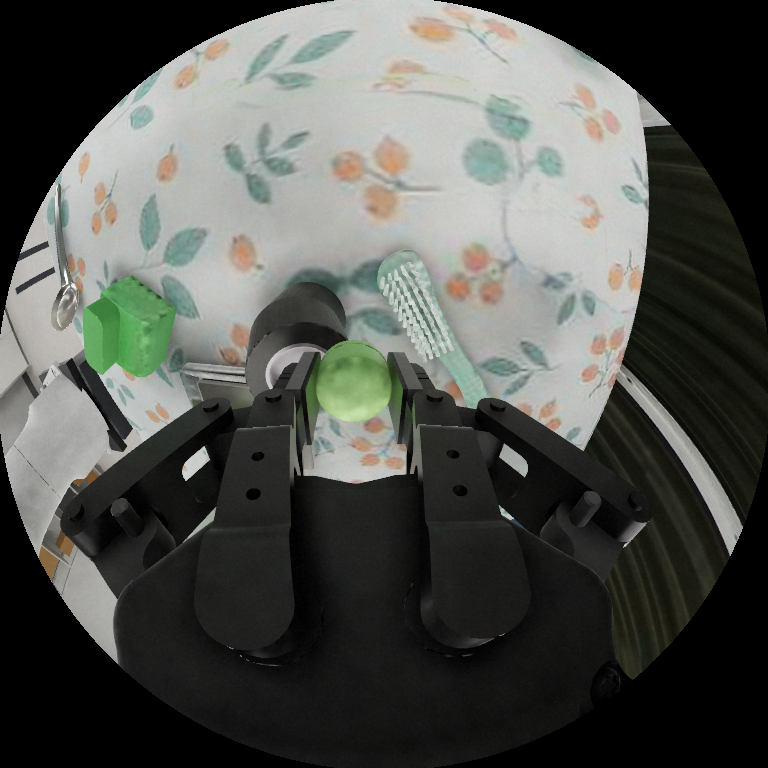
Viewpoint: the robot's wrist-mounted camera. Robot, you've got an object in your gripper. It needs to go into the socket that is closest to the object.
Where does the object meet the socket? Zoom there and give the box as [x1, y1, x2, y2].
[200, 220, 470, 490]
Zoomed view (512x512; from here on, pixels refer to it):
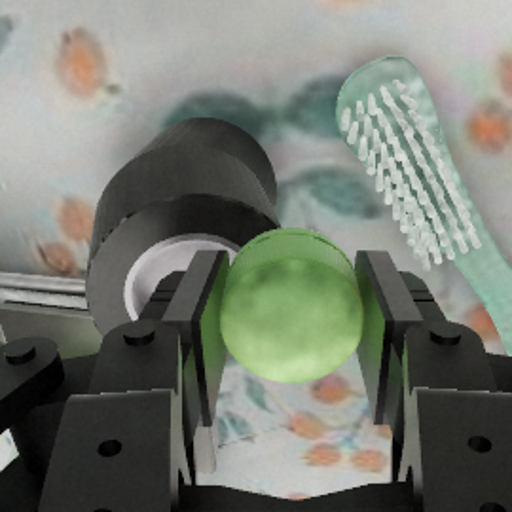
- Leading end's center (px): (291, 289)
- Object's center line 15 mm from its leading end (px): (292, 322)
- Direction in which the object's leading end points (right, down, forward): [-0.11, -0.48, 0.87]

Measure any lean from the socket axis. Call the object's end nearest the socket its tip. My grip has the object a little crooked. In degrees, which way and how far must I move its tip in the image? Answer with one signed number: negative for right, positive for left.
12°

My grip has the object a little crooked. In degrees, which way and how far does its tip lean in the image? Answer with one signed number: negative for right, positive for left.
-12°
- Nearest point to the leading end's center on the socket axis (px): (200, 338)
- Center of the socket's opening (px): (192, 293)
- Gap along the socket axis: 17.6 mm

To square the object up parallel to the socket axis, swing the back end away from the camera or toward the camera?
Away

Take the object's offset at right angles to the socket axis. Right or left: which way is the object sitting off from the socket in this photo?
right

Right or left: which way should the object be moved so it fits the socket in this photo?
left
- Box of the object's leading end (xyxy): [225, 227, 356, 344]
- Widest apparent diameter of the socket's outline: 123 px
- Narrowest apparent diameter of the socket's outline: 99 px

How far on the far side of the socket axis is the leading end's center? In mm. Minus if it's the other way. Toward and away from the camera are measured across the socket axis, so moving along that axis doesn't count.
-6.4

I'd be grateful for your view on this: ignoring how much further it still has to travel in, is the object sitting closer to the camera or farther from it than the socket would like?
closer
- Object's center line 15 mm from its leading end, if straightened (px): (309, 331)
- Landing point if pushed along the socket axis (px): (274, 249)
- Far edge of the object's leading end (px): (301, 344)
